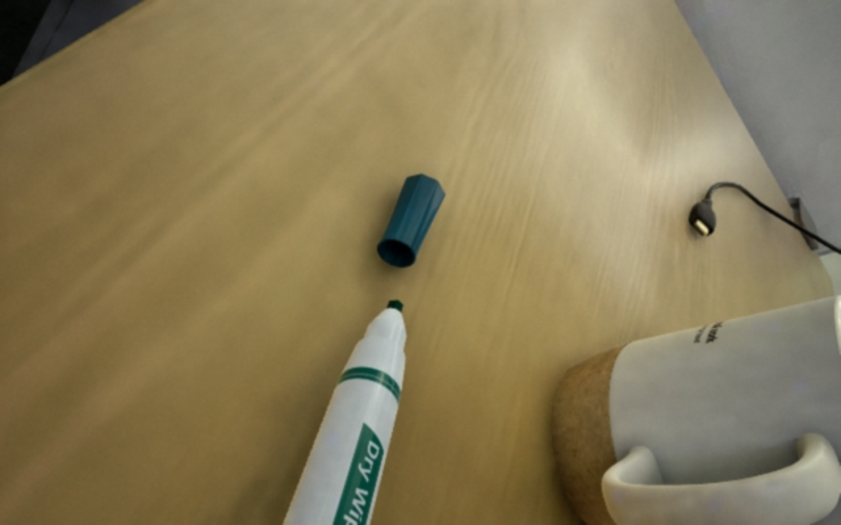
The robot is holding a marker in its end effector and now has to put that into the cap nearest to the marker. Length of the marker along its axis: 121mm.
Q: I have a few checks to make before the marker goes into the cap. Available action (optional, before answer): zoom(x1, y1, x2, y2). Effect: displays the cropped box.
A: zoom(330, 190, 530, 390)
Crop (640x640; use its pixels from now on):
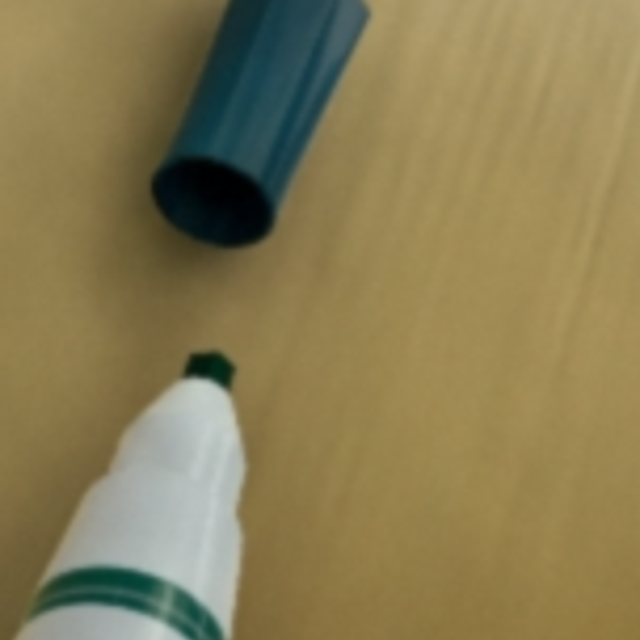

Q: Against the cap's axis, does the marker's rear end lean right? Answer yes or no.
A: yes

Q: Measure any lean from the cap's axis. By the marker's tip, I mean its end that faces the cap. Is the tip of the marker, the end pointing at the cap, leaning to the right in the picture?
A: No

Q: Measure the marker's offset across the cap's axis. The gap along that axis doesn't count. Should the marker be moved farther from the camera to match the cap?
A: Yes

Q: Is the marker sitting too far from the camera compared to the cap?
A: No

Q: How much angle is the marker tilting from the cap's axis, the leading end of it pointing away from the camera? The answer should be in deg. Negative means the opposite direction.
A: 11.9

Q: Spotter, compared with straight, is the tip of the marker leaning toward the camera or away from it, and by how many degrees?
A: Away from the camera, 11.9°
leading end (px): (209, 356)
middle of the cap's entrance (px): (212, 202)
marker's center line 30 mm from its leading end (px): (140, 574)
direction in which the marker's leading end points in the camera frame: [0.17, -0.60, 0.78]
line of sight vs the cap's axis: 50.1°
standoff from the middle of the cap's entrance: 21.7 mm
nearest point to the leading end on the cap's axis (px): (147, 351)
